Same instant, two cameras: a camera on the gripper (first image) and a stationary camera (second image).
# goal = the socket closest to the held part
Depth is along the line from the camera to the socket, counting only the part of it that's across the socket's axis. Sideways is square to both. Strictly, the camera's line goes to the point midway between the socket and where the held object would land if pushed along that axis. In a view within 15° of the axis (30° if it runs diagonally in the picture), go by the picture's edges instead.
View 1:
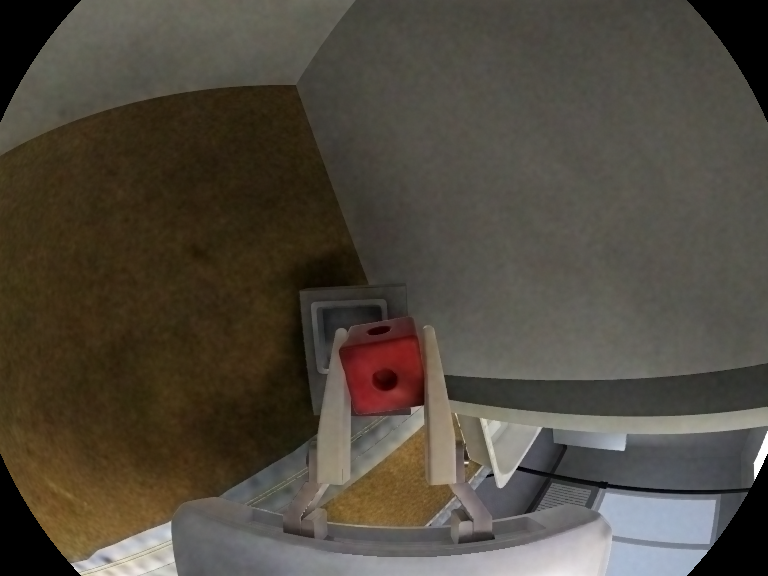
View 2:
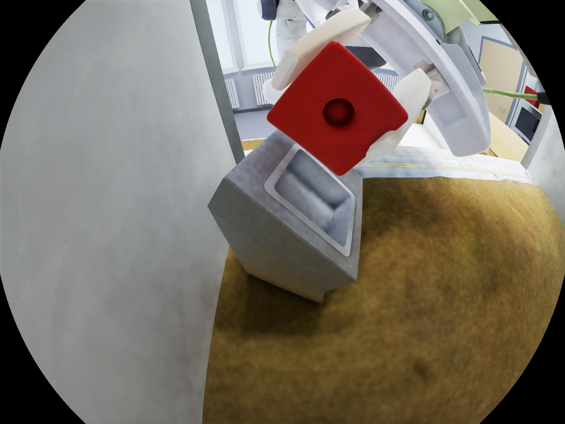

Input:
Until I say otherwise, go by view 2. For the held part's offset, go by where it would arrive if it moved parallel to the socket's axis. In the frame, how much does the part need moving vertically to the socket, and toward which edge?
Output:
22 mm, toward the bottom edge
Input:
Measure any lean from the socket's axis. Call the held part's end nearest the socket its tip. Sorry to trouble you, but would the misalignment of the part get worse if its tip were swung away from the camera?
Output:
No
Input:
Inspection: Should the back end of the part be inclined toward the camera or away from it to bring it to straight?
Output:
The back end should be inclined 5° toward the camera.
